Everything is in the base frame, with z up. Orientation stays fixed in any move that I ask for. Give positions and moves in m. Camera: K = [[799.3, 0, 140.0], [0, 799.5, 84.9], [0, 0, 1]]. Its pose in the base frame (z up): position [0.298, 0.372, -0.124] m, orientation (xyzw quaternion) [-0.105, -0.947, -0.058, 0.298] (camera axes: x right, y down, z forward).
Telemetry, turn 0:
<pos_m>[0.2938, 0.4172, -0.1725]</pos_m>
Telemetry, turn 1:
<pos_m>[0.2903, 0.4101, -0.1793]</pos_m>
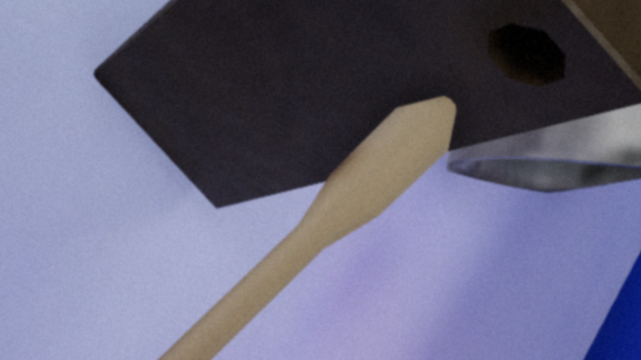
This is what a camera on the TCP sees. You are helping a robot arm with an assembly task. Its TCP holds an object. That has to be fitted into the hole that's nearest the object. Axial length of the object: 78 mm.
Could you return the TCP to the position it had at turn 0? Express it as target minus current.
[0.0035, 0.0071, 0.0068]
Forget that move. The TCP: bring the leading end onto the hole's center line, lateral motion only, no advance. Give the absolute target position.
[0.2913, 0.4080, -0.1739]
